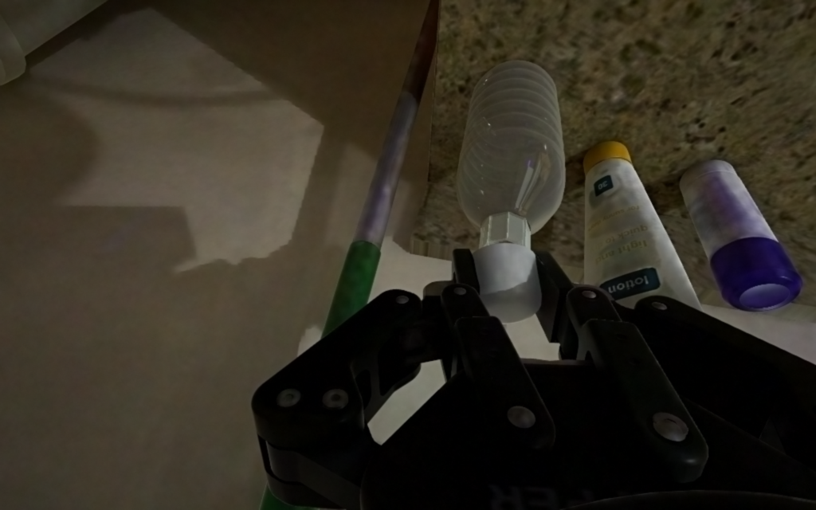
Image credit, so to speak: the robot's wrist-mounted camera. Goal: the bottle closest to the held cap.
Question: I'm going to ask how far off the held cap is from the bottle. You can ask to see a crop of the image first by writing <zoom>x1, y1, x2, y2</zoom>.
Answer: <zoom>420, 160, 600, 340</zoom>
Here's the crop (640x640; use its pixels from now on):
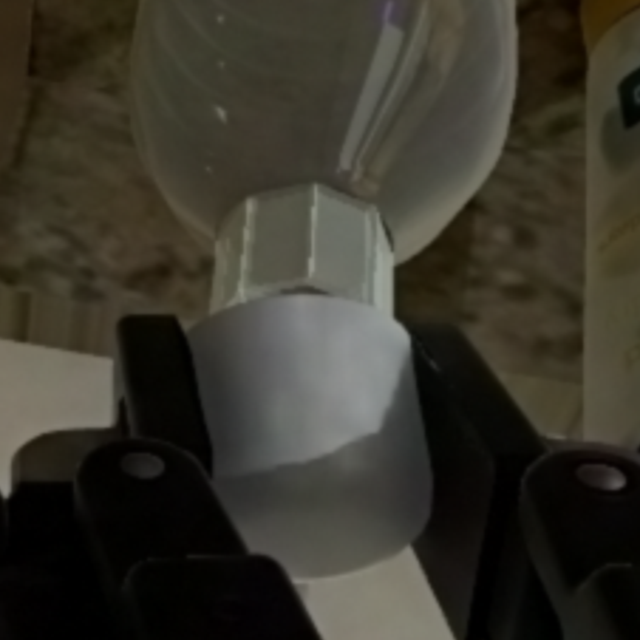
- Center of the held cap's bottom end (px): [287, 365]
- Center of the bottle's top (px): [298, 342]
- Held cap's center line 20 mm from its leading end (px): [305, 516]
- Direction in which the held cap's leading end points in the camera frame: [0.04, -0.82, 0.58]
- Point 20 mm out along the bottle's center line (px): [290, 462]
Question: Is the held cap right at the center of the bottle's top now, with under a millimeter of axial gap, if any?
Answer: No
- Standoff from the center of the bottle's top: 14 mm
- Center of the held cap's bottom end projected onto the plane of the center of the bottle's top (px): [293, 284]
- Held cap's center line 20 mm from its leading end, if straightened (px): [278, 499]
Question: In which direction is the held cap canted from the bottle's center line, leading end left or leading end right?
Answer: Left
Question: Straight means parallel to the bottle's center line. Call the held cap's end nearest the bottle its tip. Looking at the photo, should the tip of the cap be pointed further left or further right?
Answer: It should be pointed further right.
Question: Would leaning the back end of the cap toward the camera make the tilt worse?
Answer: No
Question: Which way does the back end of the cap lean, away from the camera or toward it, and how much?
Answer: Away from the camera, 9.2 degrees.
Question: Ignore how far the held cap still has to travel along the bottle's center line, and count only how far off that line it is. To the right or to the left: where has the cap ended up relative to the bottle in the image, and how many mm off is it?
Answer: To the left, 1 mm
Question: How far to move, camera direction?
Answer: 10 mm away from the camera.
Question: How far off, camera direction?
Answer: 10 mm too close to the camera.
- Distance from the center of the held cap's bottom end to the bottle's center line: 10 mm
